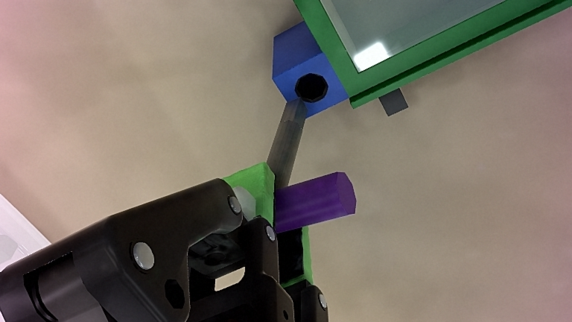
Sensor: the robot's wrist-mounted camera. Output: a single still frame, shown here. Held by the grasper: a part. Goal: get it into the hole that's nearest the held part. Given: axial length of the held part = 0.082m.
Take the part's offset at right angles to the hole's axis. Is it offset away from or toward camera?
Away
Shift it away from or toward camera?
Toward
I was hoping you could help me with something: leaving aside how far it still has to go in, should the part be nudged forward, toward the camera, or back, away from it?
forward
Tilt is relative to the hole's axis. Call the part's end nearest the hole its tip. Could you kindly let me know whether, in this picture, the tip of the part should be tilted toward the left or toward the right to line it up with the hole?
The tip should be tilted toward the left.
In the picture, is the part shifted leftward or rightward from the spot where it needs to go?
It's shifted leftward.
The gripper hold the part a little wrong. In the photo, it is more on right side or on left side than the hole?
Left side
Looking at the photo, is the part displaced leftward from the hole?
Yes
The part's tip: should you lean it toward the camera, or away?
away
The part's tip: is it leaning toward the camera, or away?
toward
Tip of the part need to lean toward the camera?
No
